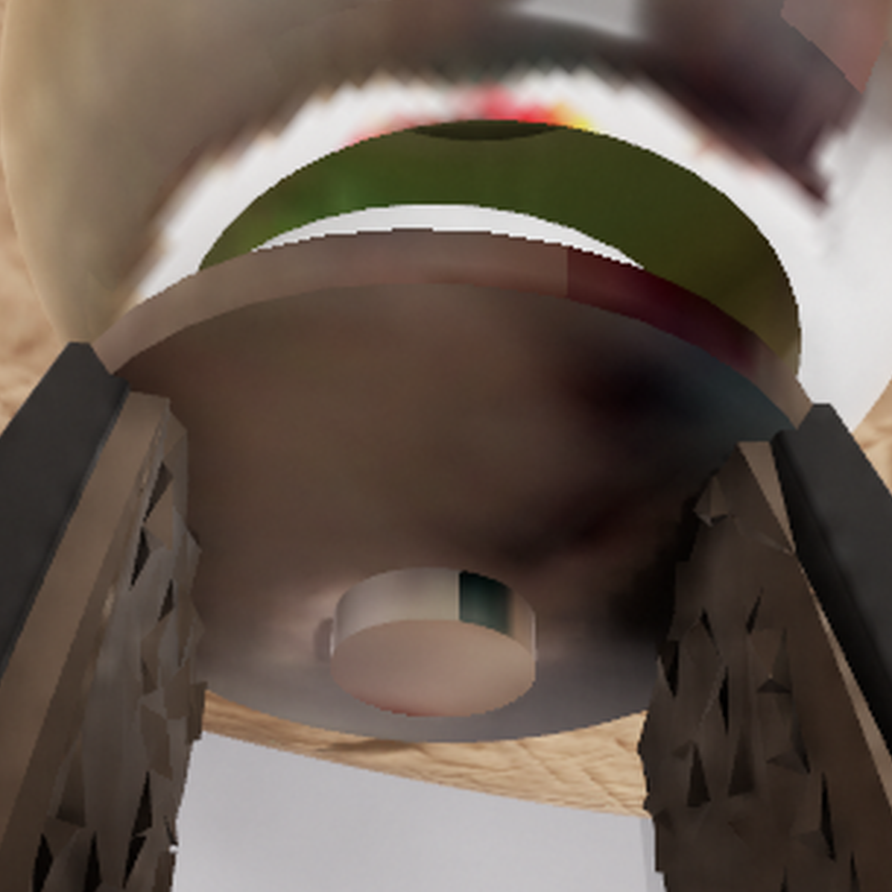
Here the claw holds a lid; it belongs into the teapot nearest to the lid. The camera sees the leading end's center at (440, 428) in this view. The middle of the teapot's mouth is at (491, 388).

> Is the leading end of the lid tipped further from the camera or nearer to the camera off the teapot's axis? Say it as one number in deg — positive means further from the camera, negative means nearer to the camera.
-1
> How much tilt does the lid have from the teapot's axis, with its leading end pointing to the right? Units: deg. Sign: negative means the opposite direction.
+1
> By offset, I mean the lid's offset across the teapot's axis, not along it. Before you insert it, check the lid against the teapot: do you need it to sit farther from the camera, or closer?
Closer
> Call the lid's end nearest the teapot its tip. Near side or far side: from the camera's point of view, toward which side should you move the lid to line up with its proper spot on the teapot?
Near side
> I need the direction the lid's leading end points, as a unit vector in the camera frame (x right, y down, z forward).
[-0.02, -0.65, 0.76]
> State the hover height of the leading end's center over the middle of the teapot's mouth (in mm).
2
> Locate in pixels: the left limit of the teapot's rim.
(181, 386)
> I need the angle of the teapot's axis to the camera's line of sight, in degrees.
45
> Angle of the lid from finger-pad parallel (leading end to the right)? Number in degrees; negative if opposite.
0
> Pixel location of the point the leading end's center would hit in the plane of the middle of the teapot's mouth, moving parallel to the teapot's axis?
(441, 410)
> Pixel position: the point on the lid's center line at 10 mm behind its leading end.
(436, 558)
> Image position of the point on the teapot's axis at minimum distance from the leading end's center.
(491, 407)
